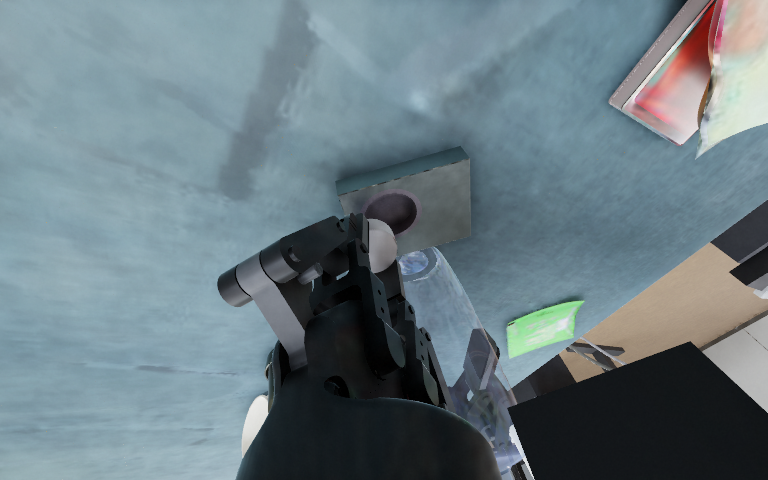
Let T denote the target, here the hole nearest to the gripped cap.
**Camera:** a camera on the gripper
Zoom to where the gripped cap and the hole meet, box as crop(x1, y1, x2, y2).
crop(300, 170, 460, 330)
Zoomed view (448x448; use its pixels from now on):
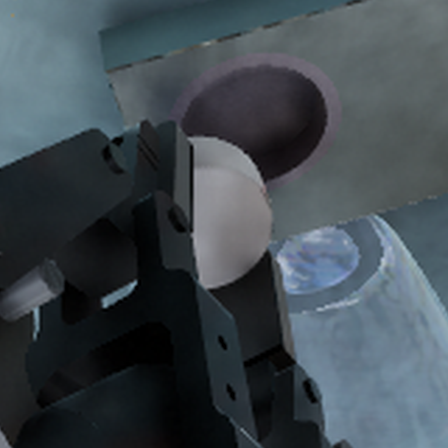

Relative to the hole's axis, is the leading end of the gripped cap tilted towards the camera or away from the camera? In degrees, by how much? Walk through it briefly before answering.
If it were straight, the gripped cap would be seen about 43° from end-on
It's seen about 28° from end-on
Its back end leans 43 - 28 = 15° towards the camera, so its leading end points away from the camera
Answer: away, 15°

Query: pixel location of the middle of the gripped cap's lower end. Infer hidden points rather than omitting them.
(194, 196)

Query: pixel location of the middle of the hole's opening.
(254, 128)

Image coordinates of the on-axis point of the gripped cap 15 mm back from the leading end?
(202, 228)

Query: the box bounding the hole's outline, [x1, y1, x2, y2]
[180, 65, 327, 184]

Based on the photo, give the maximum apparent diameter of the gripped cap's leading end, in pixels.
137 px

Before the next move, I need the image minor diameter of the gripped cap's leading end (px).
120 px

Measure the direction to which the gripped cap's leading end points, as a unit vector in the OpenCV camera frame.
[-0.14, -0.46, 0.87]

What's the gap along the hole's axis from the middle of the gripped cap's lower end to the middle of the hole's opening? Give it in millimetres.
15.3 mm

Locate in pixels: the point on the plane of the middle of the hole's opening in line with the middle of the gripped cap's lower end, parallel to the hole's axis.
(185, 154)

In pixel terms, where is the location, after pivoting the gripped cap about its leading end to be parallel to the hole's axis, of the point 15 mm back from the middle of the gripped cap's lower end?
(205, 242)
